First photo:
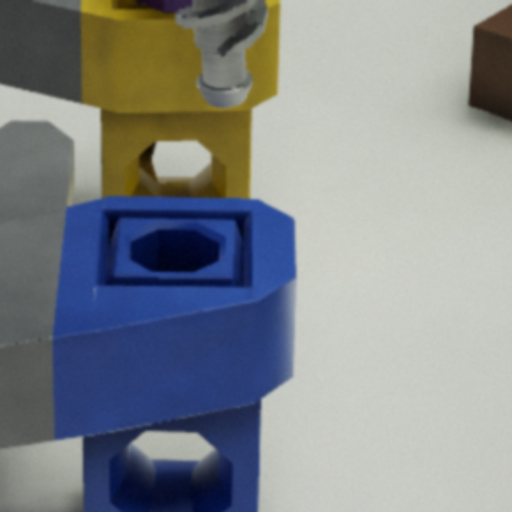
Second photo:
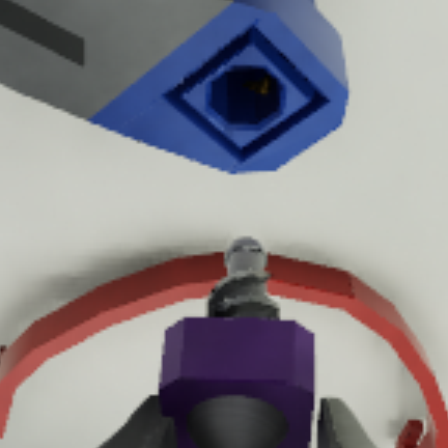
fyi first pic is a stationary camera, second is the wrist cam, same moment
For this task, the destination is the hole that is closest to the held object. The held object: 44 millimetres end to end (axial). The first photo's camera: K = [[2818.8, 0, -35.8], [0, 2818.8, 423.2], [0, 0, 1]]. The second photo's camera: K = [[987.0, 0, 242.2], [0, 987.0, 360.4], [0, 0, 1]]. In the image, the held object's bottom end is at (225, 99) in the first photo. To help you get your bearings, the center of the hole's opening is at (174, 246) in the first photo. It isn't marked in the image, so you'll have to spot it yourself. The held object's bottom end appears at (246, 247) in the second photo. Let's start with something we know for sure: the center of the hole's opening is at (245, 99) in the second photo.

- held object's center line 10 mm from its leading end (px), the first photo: (222, 28)
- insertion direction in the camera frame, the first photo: [0.04, 0.84, 0.55]
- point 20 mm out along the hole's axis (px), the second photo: (250, 181)
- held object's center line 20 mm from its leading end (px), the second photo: (241, 345)
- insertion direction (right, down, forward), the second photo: [-0.03, -0.80, 0.60]
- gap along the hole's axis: 25.2 mm
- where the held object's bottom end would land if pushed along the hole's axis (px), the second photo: (241, 141)
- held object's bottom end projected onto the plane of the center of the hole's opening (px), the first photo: (222, 272)
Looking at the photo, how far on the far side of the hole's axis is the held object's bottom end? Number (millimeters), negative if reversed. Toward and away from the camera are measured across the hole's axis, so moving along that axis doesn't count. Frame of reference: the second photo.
9.2
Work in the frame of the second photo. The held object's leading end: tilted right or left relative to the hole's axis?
right
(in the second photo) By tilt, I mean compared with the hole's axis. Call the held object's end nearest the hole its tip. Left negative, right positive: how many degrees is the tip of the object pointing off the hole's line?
4°
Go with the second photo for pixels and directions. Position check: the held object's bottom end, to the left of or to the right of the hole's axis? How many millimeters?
1.1 mm left
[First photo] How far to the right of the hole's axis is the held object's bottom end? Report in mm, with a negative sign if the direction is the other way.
6.4
